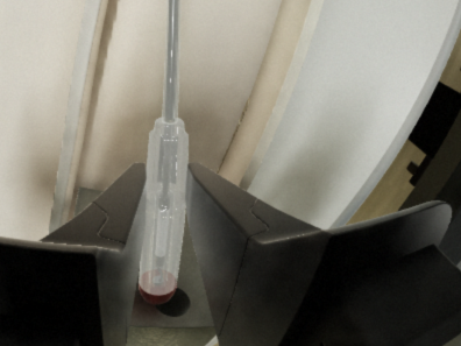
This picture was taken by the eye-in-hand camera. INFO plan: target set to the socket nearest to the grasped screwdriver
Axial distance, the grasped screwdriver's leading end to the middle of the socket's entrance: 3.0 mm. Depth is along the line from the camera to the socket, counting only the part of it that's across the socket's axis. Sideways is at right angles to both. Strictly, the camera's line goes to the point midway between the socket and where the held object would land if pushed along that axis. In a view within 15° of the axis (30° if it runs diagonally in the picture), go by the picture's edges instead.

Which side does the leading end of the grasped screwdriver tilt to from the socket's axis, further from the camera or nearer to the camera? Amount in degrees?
2° nearer

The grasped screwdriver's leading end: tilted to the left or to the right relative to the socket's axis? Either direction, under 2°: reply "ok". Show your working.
Leading end at [156, 295]
50 mm back along its center line: [164, 198]
If it were straight, that would be at [200, 214]
The difference has a component of 39.0 px to the left
At about 3.01 px/mm, that's 39.0 / 3.01 = 13.0 mm
Its rear end leans asin(13.0 / 50) = 15° that way, so its leading end points to the right
Final answer: right

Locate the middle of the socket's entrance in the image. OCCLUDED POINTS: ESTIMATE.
[172, 301]

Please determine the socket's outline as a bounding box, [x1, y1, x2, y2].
[153, 286, 190, 316]

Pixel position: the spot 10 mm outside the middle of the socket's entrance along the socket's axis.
[179, 289]

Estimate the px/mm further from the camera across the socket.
1.8

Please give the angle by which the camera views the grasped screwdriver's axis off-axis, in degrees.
41

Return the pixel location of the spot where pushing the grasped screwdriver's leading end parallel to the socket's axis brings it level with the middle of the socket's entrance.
[154, 298]
